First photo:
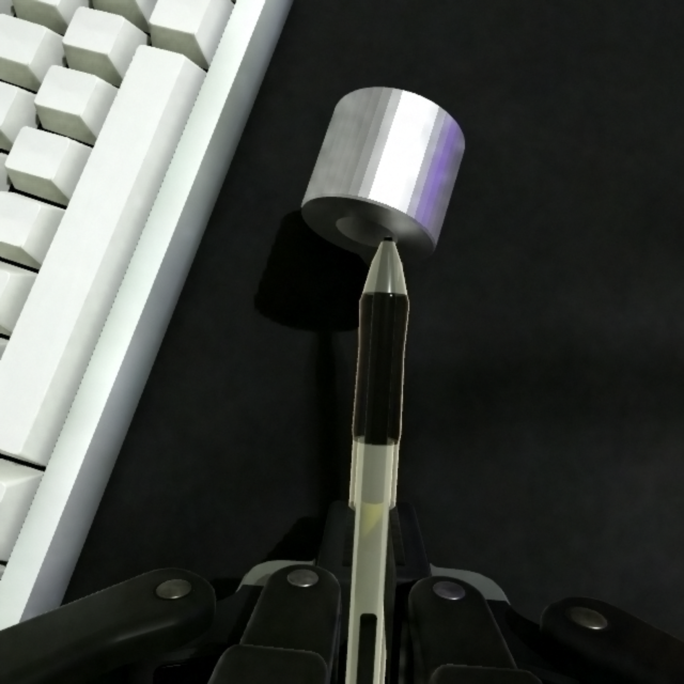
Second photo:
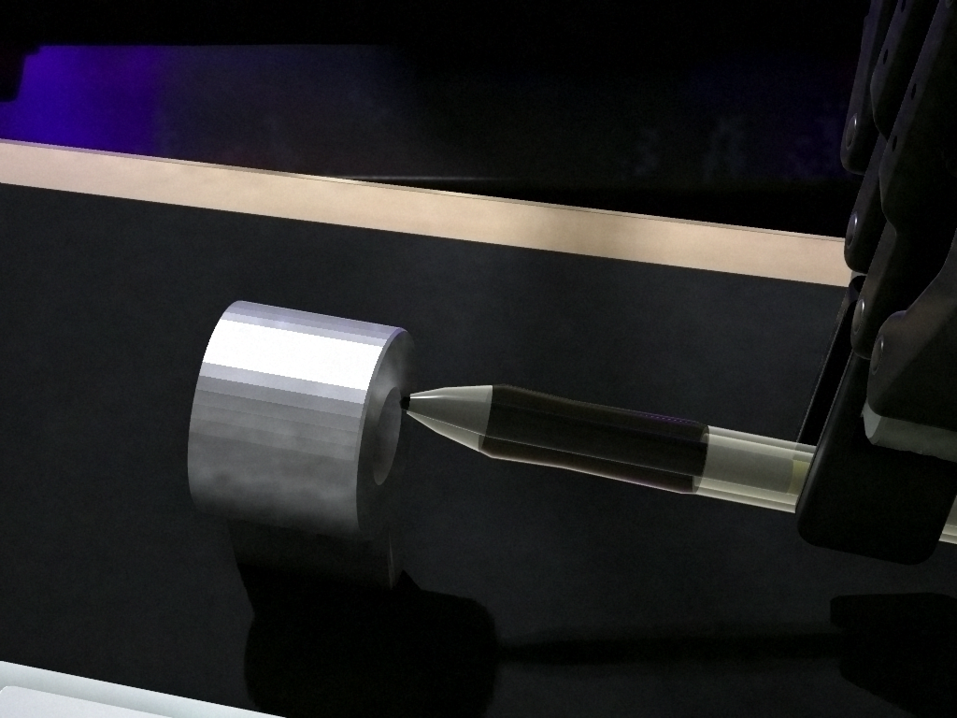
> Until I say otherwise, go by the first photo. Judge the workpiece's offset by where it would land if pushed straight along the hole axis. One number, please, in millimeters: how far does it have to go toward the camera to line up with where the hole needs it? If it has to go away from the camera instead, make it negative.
-3 mm

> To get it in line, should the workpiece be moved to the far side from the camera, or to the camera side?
To the far side from the camera, 3 mm.

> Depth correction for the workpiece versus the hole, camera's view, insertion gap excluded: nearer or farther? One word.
farther

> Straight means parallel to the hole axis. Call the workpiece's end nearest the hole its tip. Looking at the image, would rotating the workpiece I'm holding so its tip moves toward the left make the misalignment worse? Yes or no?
Yes

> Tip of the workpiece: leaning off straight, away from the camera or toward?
Toward

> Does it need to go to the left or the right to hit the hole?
left

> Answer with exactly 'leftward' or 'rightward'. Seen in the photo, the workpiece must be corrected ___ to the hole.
leftward
